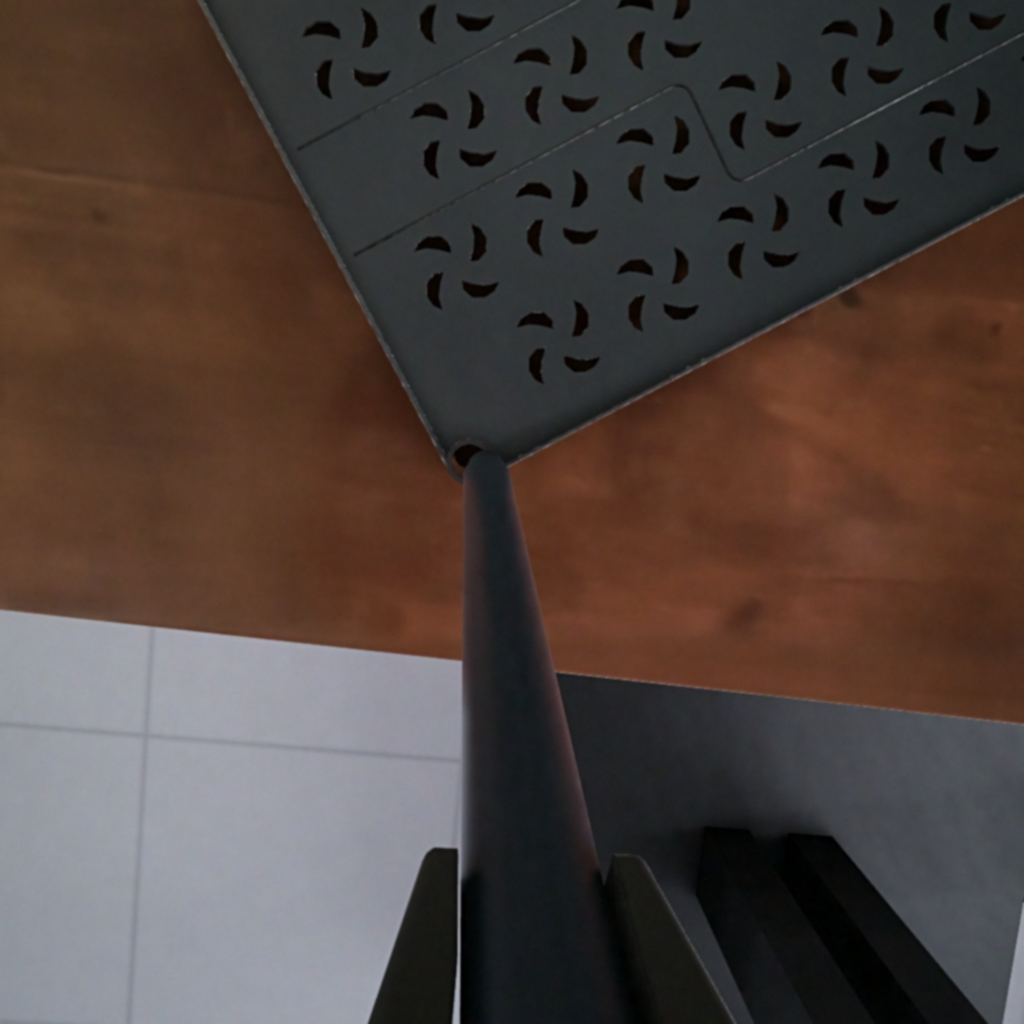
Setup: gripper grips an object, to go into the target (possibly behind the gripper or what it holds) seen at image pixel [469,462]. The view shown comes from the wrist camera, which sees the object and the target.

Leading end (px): (485, 467)
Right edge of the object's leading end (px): (503, 467)
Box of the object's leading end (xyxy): [468, 450, 503, 484]
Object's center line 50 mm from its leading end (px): (489, 500)
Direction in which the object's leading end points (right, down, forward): [-0.05, -0.24, 0.97]
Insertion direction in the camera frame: [-0.05, -0.12, 0.99]
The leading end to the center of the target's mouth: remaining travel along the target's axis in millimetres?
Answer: Hard to tell from nearly end-on: about 0 to 31 mm. A look from the side would help.
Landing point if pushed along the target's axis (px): (485, 467)
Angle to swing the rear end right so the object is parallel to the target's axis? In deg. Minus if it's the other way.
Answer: 0
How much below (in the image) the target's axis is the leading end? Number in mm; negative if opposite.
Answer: +1.8
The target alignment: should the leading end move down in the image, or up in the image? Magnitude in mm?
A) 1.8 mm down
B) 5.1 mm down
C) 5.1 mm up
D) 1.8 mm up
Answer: D
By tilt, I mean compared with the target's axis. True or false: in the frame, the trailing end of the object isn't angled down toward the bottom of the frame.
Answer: False
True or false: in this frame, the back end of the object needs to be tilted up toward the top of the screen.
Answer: True
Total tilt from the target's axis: 7 degrees
